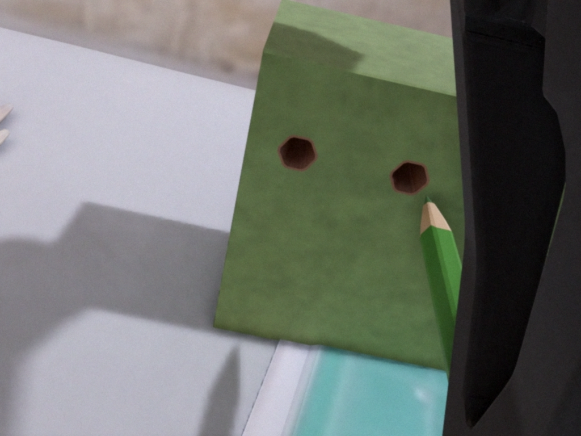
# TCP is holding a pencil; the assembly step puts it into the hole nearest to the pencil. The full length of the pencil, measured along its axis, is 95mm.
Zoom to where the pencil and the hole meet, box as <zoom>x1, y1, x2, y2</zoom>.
<zoom>350, 110, 500, 260</zoom>
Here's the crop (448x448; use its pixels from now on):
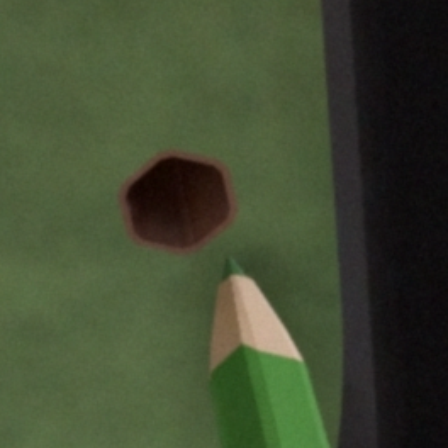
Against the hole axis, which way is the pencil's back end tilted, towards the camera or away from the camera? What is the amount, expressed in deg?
towards, 1°
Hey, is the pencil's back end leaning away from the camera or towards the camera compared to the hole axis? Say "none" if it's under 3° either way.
none
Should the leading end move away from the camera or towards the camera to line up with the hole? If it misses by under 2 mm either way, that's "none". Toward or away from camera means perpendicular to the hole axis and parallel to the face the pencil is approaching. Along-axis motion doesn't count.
towards
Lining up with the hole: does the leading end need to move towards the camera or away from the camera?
towards
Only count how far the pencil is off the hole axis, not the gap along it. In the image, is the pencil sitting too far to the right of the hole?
Yes
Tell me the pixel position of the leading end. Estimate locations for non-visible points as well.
(228, 259)
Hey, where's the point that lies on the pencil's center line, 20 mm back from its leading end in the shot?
(260, 389)
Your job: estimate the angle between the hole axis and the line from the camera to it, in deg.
30°
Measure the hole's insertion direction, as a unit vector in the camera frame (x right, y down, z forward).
[0.07, -0.54, 0.84]
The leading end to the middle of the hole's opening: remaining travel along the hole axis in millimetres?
2.0 mm
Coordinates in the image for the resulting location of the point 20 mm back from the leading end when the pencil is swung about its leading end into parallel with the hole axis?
(260, 394)
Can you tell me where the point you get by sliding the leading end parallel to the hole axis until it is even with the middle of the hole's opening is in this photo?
(226, 247)
